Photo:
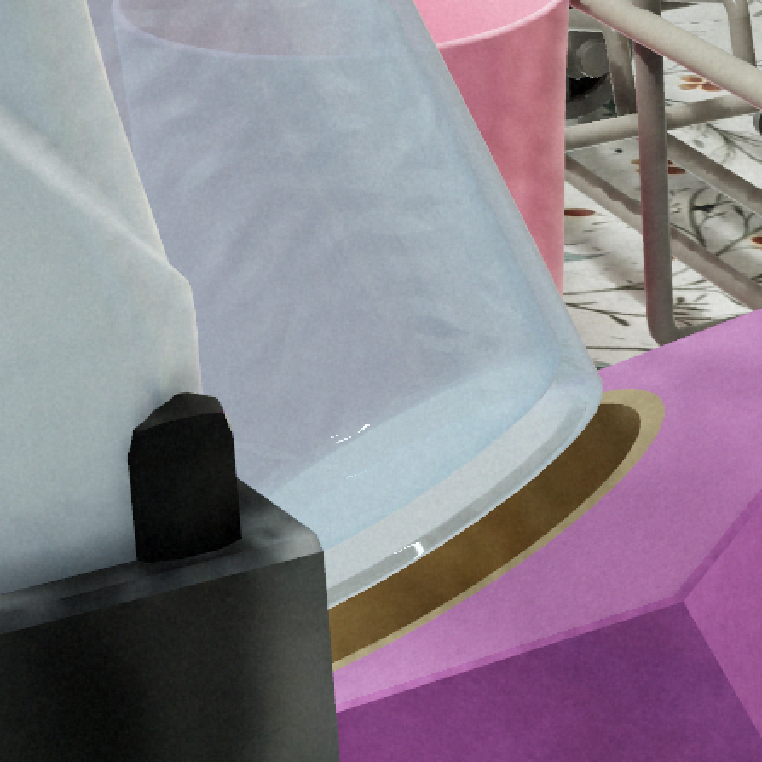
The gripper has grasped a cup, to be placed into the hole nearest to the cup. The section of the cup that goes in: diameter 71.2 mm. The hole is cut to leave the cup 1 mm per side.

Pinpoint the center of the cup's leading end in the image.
[389, 516]

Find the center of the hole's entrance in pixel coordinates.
[399, 549]

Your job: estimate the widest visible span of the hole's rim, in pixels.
549 px

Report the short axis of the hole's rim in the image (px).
129 px

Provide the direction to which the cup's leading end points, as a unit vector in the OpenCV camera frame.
[0.51, 0.84, 0.18]

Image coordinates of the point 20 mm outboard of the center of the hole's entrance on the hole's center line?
[324, 423]

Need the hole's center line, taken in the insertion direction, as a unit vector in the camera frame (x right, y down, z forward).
[0.50, 0.85, 0.20]

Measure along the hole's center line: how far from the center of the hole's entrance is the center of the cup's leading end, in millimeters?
5.4 mm

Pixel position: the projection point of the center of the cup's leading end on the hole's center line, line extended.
[379, 515]

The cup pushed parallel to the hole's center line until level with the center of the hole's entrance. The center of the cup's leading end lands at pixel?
[409, 550]

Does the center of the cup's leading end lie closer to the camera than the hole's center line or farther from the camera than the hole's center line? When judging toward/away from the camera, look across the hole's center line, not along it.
Closer

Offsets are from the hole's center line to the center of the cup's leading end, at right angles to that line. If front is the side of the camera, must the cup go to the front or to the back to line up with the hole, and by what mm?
To the back, 3.4 mm.

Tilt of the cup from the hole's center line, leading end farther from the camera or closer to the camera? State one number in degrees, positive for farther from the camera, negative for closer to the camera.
-1

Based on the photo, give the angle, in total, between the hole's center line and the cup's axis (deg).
1°
